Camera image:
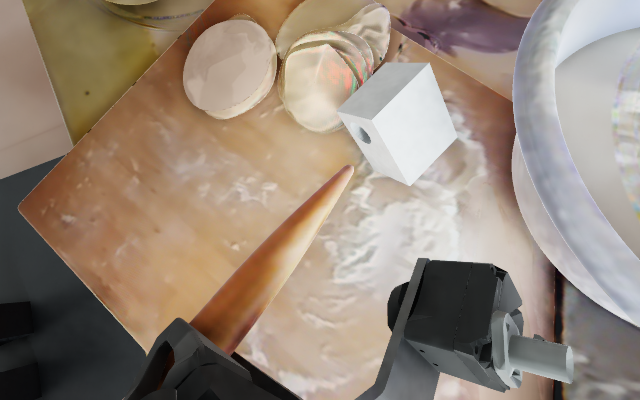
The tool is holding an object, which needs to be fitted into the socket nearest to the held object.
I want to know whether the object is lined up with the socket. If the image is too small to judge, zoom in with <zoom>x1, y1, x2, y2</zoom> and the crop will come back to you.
<zoom>270, 90, 440, 260</zoom>
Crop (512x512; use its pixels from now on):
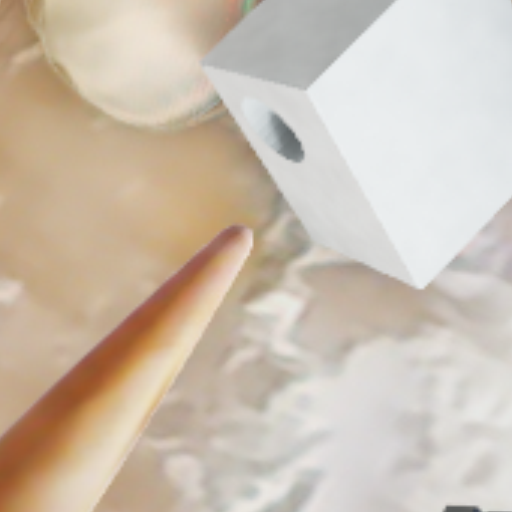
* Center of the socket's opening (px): [272, 130]
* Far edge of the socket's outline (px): [263, 141]
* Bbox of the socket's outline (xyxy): [242, 97, 304, 162]
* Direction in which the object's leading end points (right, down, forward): [0.61, -0.74, 0.28]
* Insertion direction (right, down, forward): [0.70, -0.70, 0.10]
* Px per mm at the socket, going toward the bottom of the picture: 4.9
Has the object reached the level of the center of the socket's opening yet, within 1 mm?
No
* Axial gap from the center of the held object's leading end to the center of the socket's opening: 20 mm
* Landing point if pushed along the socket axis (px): [312, 162]
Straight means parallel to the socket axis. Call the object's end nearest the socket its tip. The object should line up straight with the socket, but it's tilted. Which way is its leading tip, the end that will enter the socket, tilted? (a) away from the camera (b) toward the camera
a
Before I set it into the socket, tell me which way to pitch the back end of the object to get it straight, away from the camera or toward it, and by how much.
Away from the camera by 10°
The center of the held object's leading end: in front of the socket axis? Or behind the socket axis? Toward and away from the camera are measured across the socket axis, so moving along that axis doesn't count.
In front
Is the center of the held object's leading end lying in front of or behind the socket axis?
In front
